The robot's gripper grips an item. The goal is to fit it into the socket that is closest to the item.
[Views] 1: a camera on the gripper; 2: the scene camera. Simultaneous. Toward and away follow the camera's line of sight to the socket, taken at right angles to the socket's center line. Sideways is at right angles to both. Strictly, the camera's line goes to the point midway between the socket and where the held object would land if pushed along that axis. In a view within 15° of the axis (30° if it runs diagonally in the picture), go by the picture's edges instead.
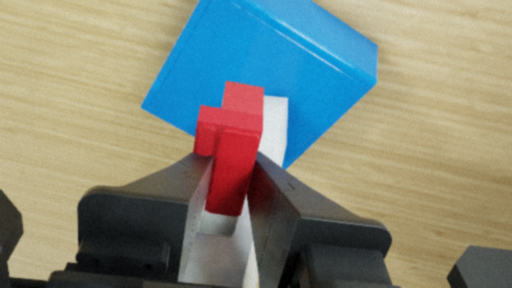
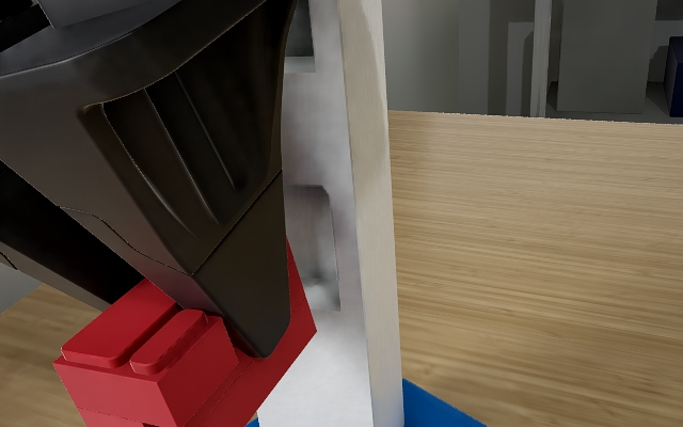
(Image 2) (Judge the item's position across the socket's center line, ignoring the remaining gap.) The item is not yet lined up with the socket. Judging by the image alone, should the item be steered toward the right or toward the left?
Toward the right

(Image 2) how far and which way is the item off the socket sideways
2.2 mm left

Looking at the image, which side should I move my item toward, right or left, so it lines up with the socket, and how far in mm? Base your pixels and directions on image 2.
Right, 2.2 mm

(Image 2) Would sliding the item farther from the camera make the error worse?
Yes

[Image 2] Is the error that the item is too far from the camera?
Yes

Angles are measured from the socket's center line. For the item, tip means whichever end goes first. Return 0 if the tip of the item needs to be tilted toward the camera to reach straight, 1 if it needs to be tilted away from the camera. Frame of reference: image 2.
1

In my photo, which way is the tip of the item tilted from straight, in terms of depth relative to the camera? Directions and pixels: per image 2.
Toward the camera

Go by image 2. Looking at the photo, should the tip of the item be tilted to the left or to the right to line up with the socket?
To the left.

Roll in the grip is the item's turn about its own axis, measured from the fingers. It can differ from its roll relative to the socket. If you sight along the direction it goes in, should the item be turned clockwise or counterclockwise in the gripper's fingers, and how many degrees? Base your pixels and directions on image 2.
Counterclockwise, 2 degrees

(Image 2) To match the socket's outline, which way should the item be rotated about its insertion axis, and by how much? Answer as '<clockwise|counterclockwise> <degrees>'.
clockwise 9

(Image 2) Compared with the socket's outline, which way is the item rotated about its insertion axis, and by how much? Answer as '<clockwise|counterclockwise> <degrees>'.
counterclockwise 9
